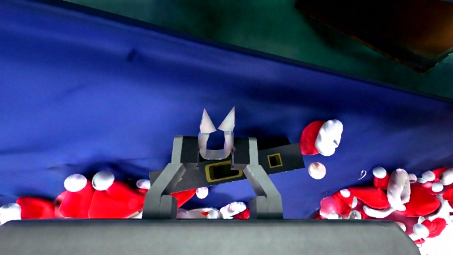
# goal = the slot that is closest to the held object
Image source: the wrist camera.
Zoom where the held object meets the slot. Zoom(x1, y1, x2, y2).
zoom(130, 100, 250, 220)
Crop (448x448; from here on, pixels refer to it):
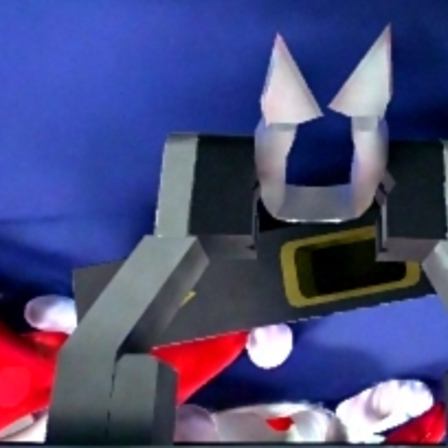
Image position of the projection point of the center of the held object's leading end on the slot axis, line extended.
[340, 262]
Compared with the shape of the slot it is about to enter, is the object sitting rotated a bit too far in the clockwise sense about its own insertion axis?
Yes
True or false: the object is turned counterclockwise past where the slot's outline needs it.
False
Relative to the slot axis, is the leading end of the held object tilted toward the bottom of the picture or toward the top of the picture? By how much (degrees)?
5° down
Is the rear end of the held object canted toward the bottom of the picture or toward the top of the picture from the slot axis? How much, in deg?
5° up
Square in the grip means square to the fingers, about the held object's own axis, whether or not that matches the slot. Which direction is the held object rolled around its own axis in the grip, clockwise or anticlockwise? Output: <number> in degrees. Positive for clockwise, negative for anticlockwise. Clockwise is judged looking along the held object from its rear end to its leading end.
-2
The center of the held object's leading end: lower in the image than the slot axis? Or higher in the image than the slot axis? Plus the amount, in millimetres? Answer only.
12.7 mm higher
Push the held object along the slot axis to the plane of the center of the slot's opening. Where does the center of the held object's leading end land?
[326, 210]
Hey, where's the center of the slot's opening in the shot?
[349, 263]
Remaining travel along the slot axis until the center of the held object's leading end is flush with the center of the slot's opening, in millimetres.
Unclear when looking along the axis: about 8 to 28 mm. A look from the side would settle it.
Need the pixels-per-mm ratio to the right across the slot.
4.1
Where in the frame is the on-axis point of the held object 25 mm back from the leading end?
[318, 182]
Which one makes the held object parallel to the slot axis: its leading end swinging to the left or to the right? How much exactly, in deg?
11° right
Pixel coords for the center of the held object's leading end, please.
[315, 204]
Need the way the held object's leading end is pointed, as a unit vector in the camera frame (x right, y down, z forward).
[-0.08, 0.31, 0.95]
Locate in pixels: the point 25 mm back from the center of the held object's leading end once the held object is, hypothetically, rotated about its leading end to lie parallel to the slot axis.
[293, 193]
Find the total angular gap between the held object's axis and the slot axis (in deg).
12
